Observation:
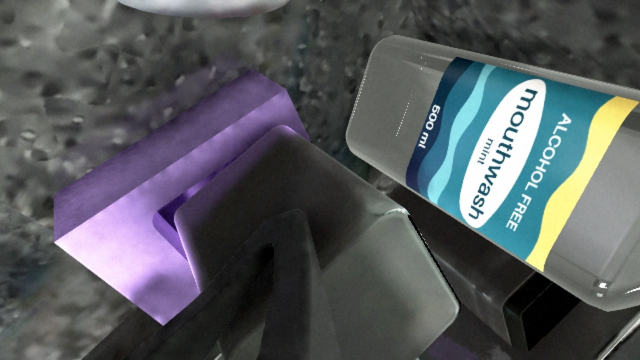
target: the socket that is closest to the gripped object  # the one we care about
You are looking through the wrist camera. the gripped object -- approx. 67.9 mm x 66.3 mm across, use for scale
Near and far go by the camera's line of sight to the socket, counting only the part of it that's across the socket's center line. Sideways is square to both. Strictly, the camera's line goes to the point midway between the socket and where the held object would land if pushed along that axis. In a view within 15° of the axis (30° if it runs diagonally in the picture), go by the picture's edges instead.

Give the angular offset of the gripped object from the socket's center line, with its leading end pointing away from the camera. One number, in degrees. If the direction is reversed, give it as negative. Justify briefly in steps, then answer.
If it were straight, the gripped object would be seen about 40° from end-on
It's seen about 35° from end-on
Its back end leans 40 - 35 = 5° toward the camera, so its leading end points away from the camera
Answer: 5
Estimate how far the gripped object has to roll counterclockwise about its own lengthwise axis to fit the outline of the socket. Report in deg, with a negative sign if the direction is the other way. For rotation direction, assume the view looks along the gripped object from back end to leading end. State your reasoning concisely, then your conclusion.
Across its leading end, its midline runs from (216, 259) to (320, 168)
Matched to the socket, that would run from (211, 254) to (323, 174)
So it's rolled about 7° counterclockwise
Answer: -7
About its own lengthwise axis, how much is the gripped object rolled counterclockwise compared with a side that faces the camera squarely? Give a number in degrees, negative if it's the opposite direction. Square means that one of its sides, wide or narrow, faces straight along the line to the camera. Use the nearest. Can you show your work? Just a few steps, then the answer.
Across its leading end, its midline runs from (216, 259) to (320, 168)
Square to the camera, that would run from (213, 257) to (322, 171)
So it's rolled about 4° counterclockwise
Answer: 4
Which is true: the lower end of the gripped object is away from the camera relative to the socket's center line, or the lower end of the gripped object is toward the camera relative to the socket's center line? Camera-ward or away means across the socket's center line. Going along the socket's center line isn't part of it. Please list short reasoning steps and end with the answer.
Leading end at (269, 213), socket at (245, 221)
Gap along the axis ≈ 10.4 mm
Pushed straight in, it lands at (261, 203)
Its miss has a component of 5.9 px toward the camera
Scale that way ≈ 1.54 px/mm
Offset = 5.9 / 1.54 = 3.8 mm
Answer: Toward
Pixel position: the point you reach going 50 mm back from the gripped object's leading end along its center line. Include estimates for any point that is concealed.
(315, 271)
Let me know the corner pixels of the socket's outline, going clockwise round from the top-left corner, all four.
(145, 218), (270, 133), (321, 223), (224, 297)
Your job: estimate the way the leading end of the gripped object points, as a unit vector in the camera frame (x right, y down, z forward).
[-0.46, -0.38, 0.80]
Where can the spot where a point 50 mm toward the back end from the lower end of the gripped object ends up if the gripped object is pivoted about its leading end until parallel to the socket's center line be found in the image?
(320, 276)
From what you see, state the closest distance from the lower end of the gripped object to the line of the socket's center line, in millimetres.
12.4 mm
